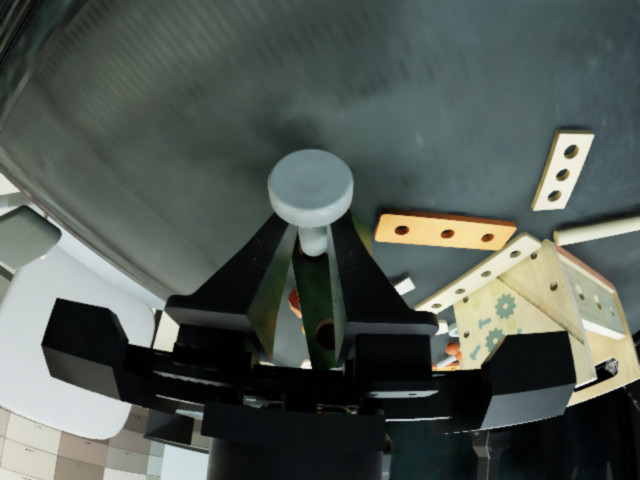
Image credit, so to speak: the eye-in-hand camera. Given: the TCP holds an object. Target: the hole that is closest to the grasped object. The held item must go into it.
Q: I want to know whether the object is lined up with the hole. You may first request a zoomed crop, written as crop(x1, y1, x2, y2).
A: crop(270, 160, 380, 270)
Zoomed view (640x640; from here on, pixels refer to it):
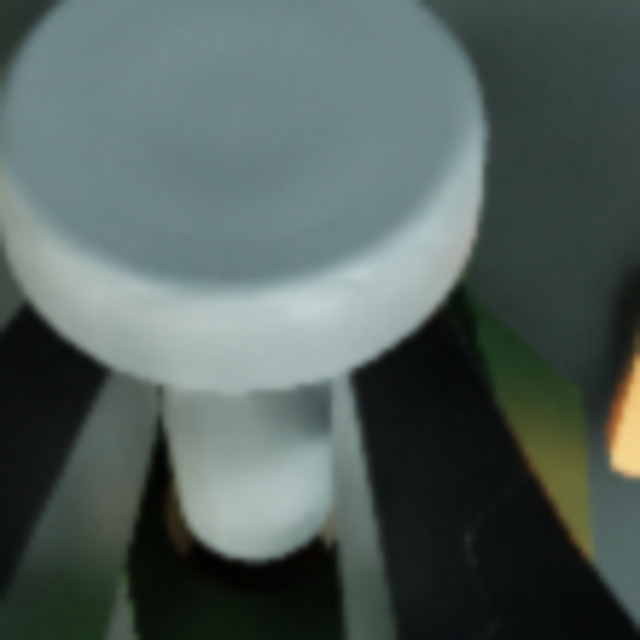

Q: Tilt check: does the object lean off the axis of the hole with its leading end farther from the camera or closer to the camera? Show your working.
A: If it were straight, the object would be seen about 21° from end-on
It's seen about 28° from end-on
Its back end leans 28 - 21 = 7° farther from the camera, so its leading end points closer to the camera
Answer: Closer

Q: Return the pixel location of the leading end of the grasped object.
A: (256,492)

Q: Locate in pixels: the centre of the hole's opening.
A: (253,505)

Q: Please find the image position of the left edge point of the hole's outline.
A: (166,510)

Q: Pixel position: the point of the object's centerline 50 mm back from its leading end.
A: (235,141)

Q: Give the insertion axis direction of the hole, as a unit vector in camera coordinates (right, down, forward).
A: [0.00, 0.37, 0.93]

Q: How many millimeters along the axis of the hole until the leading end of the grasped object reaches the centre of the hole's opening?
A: 2.6 mm

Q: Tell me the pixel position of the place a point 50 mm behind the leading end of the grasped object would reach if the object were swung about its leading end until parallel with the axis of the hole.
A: (240,217)

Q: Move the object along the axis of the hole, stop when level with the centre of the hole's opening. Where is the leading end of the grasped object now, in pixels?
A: (257,503)

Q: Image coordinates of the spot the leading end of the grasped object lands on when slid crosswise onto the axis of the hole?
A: (253,495)

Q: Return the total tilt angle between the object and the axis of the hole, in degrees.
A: 7°
